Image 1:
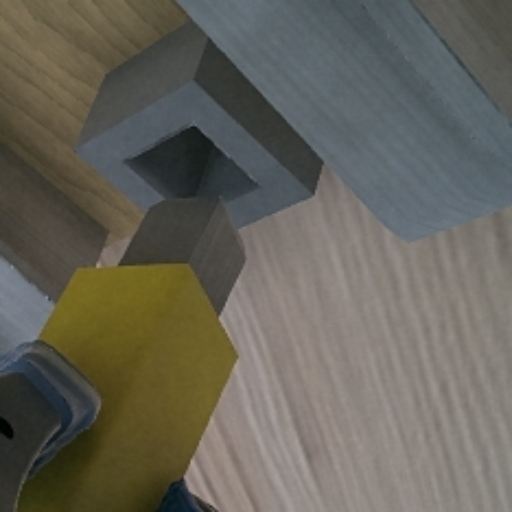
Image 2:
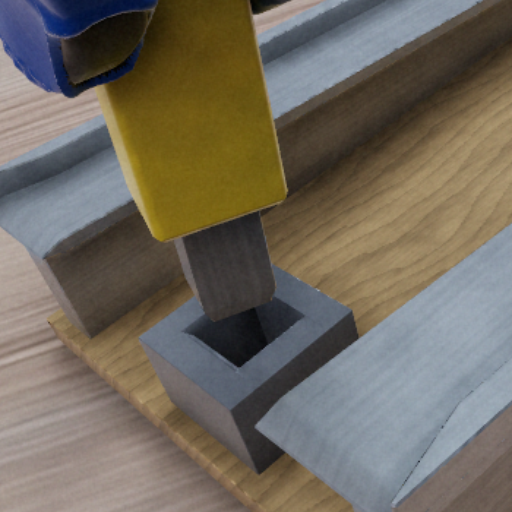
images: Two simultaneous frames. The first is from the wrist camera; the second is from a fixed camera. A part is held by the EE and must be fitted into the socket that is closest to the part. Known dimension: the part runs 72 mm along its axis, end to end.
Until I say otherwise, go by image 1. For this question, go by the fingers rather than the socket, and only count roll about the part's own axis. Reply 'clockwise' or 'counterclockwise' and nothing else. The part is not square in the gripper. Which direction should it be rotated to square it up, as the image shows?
counterclockwise
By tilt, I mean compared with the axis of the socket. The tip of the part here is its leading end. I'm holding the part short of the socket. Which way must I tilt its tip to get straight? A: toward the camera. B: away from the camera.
A
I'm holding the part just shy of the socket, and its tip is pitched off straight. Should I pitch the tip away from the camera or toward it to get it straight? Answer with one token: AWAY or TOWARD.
TOWARD
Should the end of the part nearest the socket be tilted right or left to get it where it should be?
left
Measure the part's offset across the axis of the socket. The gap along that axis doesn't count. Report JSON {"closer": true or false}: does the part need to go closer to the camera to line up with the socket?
{"closer": false}
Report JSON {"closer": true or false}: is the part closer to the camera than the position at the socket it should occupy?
{"closer": true}
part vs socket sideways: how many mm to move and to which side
4.4 mm, left
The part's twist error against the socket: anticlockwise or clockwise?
The twist error is clockwise.
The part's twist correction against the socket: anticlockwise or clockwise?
The twist correction is anticlockwise.
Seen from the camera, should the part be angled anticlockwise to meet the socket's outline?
Yes
